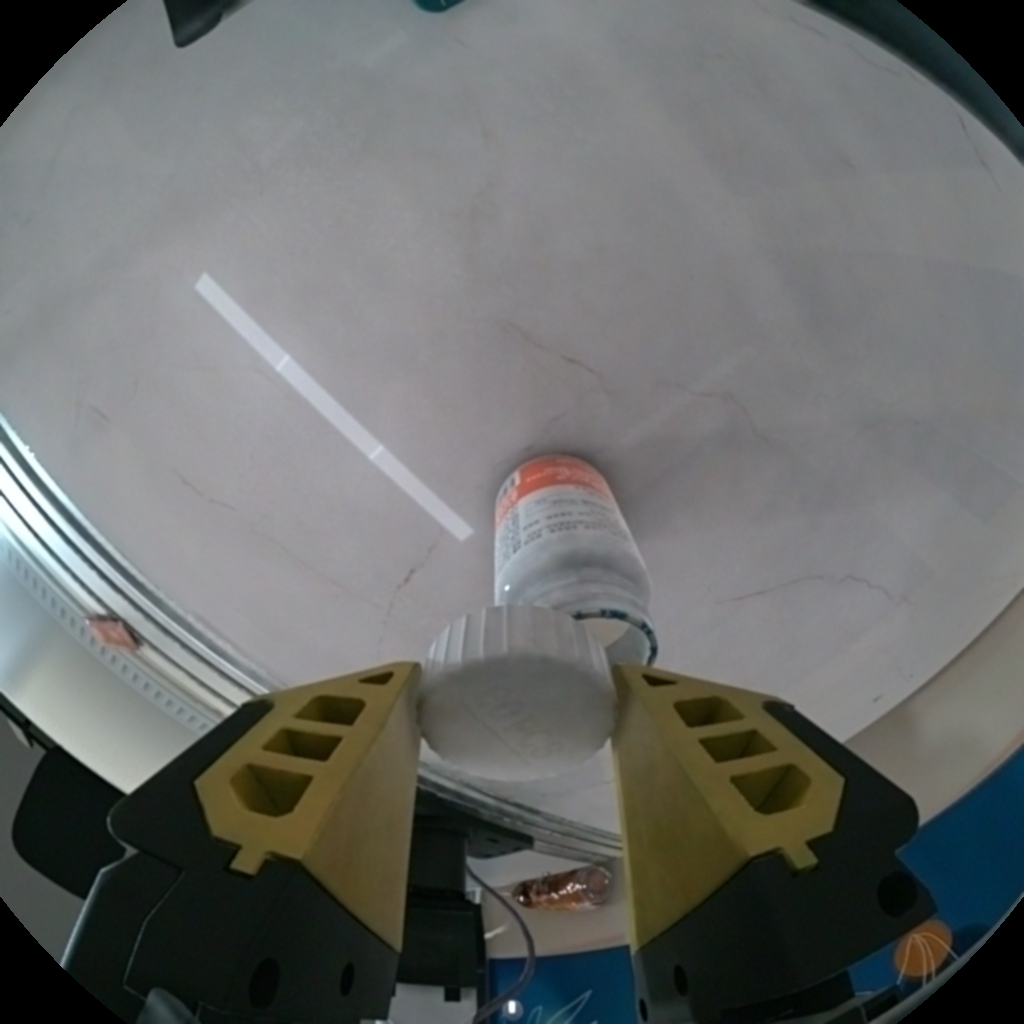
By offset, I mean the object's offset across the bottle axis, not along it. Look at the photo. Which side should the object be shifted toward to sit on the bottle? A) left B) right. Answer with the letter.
B

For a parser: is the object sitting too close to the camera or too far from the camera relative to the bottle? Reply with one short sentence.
It is too close to the camera.

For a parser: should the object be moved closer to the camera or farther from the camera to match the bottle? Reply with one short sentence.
It should be moved farther from the camera.

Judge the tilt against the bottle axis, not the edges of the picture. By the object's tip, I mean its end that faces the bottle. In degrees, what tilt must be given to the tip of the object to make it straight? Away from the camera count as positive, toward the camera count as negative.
-9°

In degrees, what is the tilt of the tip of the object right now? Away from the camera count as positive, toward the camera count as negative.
+9°
